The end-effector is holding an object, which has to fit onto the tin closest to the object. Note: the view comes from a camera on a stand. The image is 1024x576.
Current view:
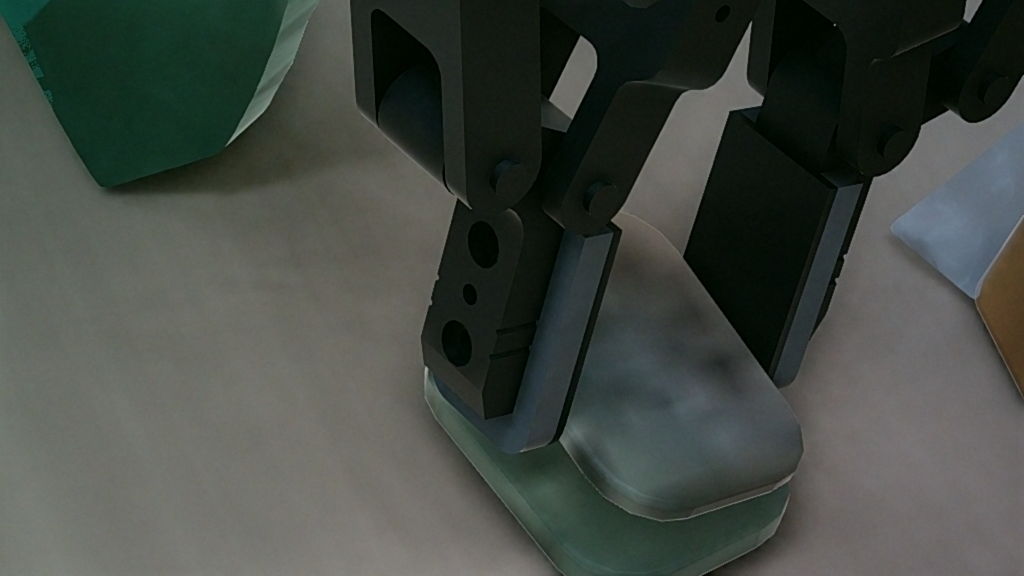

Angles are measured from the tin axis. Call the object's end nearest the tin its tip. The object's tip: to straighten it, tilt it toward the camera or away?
Away, by 6°.

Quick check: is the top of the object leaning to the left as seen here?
No.

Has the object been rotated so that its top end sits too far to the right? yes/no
yes

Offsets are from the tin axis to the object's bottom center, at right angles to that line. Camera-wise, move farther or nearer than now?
Farther

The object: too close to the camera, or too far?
Too close

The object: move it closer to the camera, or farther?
Farther
